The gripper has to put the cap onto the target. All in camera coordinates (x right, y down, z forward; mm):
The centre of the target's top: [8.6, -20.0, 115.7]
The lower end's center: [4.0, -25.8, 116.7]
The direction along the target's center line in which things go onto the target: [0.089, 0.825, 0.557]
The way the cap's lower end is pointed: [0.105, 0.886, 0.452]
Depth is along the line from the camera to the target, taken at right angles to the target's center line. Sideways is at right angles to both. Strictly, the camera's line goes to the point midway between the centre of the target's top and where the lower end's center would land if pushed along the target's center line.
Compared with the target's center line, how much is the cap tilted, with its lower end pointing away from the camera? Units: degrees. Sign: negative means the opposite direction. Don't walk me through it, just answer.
-7
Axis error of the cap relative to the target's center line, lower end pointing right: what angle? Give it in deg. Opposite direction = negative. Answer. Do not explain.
1
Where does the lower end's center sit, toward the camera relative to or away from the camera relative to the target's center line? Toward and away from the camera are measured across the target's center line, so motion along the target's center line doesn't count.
Away
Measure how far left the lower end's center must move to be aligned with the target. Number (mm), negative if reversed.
-4.2
